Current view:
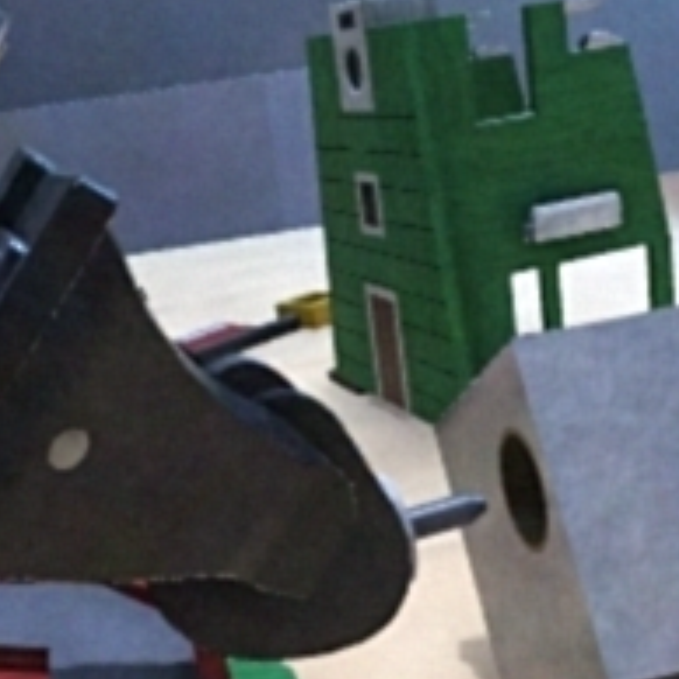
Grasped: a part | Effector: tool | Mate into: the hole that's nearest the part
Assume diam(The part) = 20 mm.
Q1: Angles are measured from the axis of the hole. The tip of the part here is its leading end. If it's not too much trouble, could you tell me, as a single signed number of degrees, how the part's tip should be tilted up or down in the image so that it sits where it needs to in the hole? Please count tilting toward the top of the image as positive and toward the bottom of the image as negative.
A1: -3°
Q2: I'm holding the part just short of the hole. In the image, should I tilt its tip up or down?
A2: Down
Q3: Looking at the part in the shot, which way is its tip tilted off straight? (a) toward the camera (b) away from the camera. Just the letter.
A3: b
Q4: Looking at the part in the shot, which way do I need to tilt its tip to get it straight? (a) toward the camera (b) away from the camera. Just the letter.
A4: a
